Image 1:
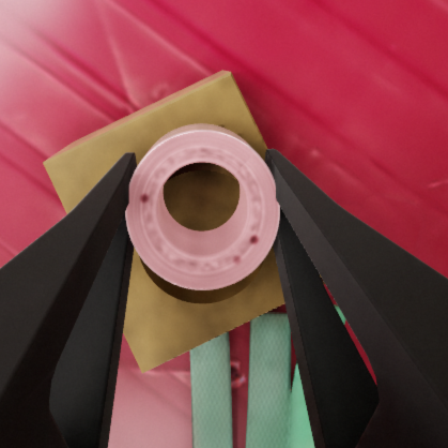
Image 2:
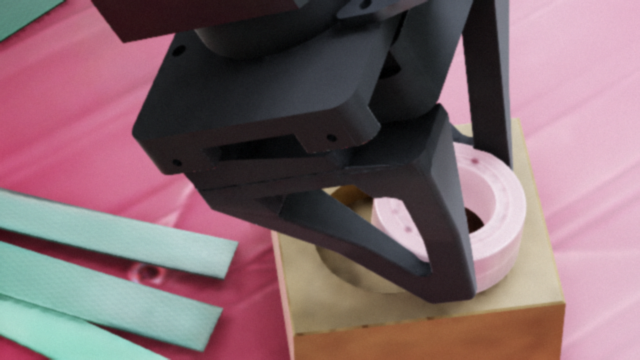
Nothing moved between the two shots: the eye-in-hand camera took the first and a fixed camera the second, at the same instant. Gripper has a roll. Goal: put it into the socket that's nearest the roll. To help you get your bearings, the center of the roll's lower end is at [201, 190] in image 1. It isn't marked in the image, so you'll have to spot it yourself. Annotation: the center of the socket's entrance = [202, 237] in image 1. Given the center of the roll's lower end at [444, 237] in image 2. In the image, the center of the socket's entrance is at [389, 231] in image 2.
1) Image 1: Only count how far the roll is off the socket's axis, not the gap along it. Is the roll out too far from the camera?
No

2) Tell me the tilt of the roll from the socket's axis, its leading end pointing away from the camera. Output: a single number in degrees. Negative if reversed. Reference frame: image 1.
4

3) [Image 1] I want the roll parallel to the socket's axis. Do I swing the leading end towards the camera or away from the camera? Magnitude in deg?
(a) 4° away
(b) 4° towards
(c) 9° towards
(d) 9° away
b
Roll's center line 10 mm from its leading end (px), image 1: [202, 200]
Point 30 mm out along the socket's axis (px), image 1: [207, 301]
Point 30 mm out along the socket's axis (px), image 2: [389, 162]
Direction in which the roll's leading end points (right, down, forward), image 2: [-0.05, 0.63, 0.78]
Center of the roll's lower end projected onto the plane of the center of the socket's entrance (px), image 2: [444, 243]
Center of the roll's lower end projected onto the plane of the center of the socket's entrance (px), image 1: [201, 187]
